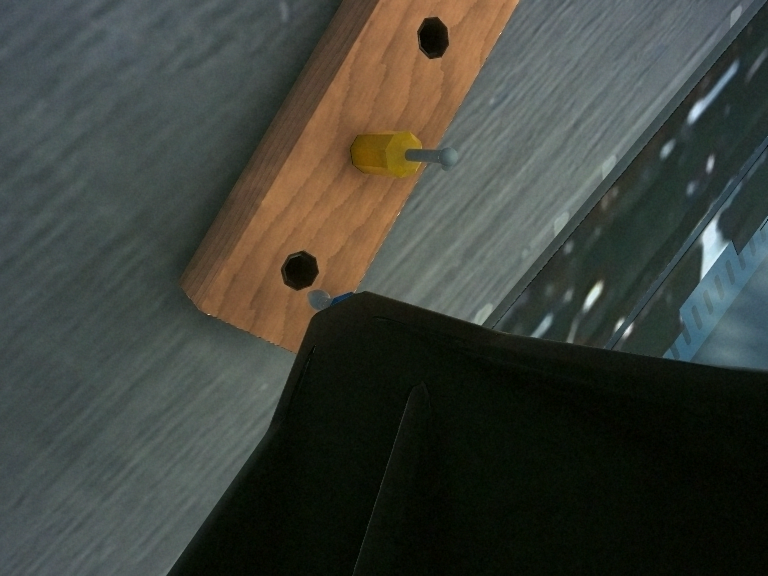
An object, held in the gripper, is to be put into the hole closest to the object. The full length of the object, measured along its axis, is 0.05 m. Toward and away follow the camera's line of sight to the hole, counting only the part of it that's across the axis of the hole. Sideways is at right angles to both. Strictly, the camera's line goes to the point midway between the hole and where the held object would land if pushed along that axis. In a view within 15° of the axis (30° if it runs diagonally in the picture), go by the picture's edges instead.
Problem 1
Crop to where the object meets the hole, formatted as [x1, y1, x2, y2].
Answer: [260, 220, 380, 340]
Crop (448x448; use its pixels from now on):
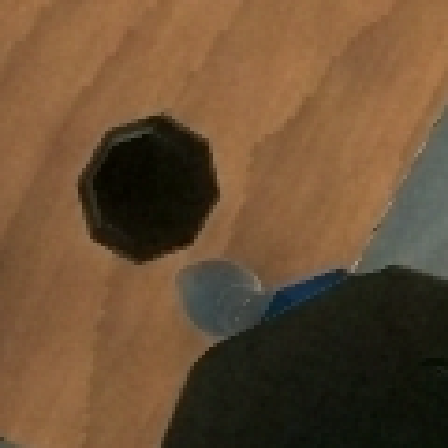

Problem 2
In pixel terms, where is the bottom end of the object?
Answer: [187, 278]

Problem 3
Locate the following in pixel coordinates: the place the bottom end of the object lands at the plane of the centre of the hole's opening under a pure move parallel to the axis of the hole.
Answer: [140, 249]

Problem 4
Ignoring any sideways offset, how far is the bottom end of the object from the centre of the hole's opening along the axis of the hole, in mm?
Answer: 7.4 mm

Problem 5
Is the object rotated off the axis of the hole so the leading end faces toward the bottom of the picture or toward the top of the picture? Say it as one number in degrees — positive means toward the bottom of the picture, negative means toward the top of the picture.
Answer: +1

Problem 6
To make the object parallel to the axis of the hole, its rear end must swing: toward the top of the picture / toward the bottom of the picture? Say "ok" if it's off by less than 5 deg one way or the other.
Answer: ok

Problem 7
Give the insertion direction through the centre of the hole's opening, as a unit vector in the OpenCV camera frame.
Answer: [-0.51, -0.24, 0.83]

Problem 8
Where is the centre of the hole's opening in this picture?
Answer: [149, 189]

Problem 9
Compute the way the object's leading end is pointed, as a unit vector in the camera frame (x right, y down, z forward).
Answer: [-0.53, -0.23, 0.82]
